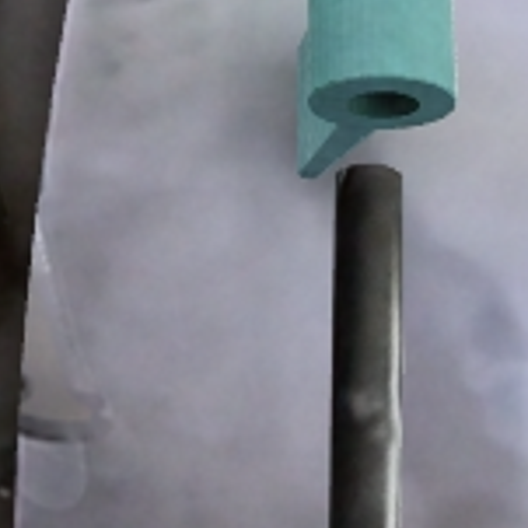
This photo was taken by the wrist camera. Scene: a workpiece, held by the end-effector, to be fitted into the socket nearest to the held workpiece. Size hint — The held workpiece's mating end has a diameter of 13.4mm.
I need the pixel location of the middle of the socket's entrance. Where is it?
[382, 105]

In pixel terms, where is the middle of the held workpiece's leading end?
[368, 174]

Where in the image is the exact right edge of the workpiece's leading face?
[403, 174]

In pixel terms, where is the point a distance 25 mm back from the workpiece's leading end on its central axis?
[367, 297]

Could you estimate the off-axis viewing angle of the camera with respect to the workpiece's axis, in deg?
69 degrees

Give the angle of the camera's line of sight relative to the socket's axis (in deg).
69 degrees

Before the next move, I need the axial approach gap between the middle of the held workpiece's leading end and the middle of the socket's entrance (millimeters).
15 mm

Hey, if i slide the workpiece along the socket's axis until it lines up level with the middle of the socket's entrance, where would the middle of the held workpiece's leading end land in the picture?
[368, 101]

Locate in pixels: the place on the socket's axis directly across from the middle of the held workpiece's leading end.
[383, 177]

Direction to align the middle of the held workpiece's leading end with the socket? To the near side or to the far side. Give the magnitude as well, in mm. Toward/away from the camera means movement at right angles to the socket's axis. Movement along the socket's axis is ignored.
Far side, 2 mm

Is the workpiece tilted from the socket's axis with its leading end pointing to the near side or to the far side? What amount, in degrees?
Far side, 4 degrees

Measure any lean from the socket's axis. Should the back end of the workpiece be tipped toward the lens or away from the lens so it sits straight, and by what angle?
Away from the lens, 4°
